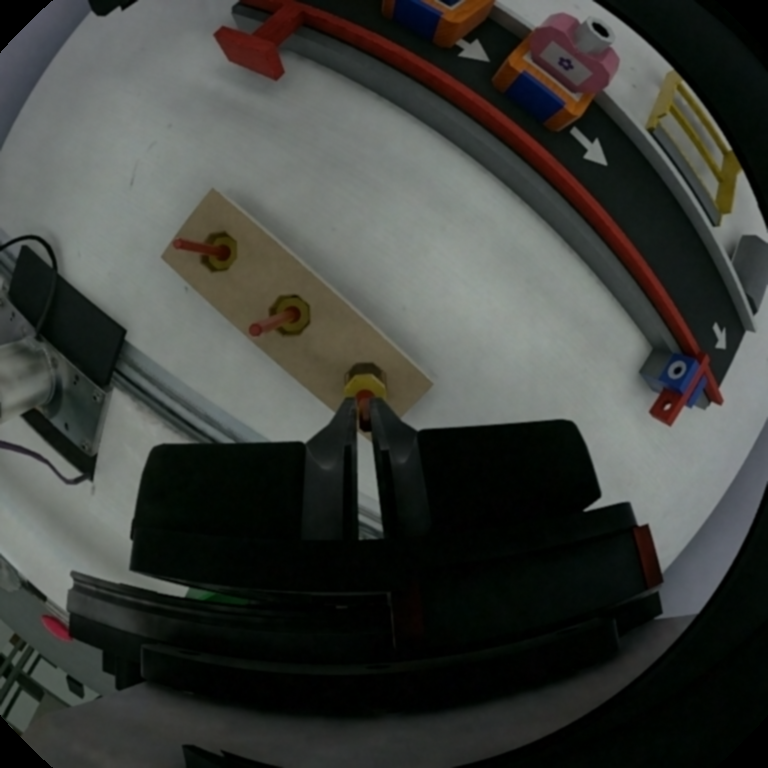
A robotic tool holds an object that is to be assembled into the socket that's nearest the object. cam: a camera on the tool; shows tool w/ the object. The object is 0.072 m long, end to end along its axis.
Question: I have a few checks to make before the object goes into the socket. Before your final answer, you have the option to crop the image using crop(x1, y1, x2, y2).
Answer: crop(330, 350, 430, 450)
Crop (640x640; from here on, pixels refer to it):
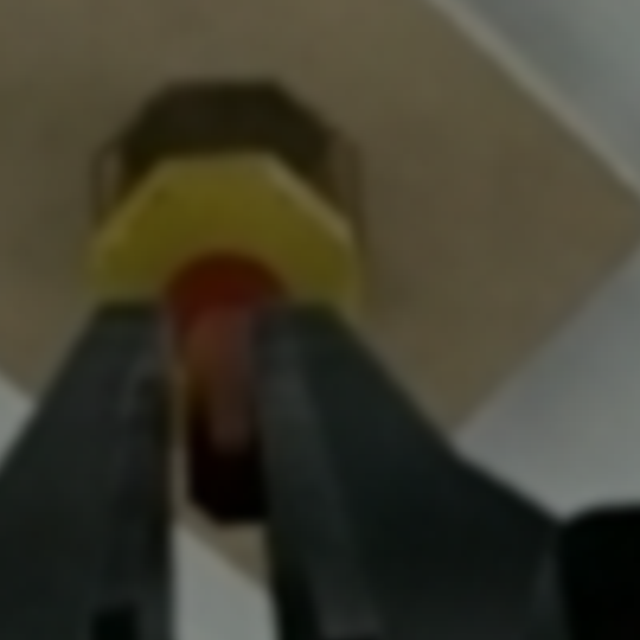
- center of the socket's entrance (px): (228, 207)
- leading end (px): (221, 236)
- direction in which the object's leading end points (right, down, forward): [-0.07, -0.21, 0.98]
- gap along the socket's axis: 12.3 mm
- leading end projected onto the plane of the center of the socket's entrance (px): (219, 200)
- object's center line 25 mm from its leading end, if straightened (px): (225, 322)
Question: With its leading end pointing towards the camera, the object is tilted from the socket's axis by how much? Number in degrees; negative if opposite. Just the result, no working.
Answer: -3.8
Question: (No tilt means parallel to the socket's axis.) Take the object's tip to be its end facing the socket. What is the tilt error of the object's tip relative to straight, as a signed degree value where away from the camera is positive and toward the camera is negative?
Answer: +3.8°
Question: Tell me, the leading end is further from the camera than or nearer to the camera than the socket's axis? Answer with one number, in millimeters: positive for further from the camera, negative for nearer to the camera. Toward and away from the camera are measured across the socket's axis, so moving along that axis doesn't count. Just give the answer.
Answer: -0.7
